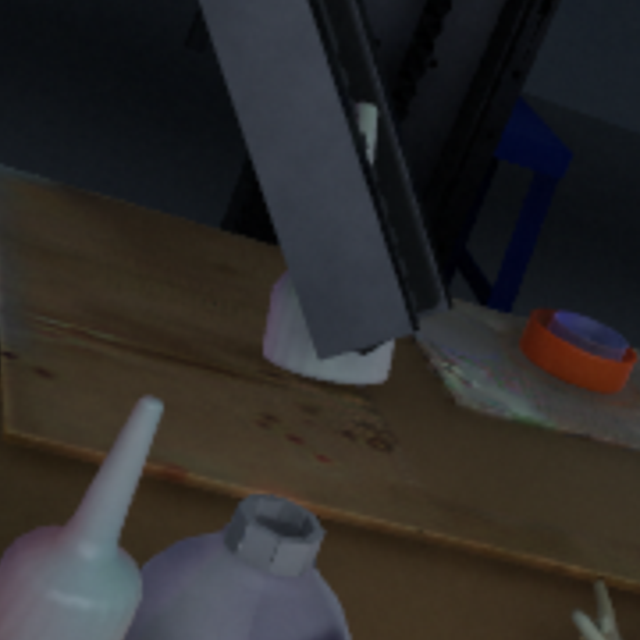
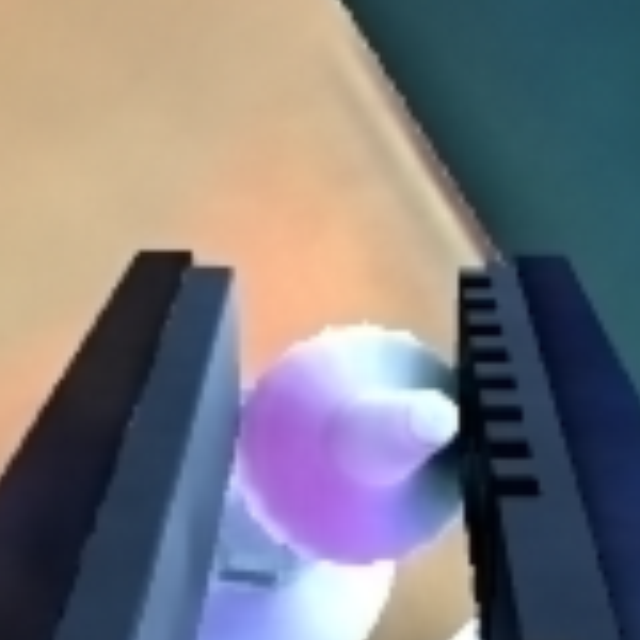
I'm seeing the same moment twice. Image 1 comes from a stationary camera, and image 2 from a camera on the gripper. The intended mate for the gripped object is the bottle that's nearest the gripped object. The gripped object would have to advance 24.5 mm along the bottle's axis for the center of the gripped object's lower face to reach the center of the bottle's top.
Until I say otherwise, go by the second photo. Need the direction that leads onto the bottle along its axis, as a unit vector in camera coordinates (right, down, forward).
[-0.19, 0.30, 0.93]
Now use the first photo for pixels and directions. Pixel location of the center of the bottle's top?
(282, 518)
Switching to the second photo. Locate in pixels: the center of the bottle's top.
(259, 505)
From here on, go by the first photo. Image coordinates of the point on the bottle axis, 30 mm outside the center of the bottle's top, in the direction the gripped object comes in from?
(360, 329)
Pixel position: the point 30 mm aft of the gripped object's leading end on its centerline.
(362, 142)
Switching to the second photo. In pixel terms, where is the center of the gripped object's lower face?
(344, 451)
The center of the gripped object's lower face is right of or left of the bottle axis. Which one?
right
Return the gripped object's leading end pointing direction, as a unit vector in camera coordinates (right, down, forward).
[-0.19, 0.08, 0.98]
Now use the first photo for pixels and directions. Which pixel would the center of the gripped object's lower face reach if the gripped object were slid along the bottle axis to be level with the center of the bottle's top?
(261, 524)
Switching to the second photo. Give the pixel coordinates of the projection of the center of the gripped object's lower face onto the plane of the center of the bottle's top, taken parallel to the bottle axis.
(309, 523)
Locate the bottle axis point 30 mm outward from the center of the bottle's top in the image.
(289, 405)
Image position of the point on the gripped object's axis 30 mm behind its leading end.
(408, 422)
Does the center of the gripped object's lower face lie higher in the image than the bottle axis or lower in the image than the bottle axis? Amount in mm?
lower, 2 mm
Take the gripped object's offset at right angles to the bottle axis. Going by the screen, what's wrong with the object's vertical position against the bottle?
It's low
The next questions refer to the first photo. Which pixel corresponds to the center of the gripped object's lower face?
(325, 369)
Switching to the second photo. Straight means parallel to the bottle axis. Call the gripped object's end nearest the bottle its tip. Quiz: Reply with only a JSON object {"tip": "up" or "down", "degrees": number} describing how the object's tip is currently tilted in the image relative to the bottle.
{"tip": "up", "degrees": 13}
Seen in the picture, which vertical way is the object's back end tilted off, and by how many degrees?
Down, 13°
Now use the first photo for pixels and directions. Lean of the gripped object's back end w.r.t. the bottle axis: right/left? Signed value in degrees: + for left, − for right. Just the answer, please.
+12
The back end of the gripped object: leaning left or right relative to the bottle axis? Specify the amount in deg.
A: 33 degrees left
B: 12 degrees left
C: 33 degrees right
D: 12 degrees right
B
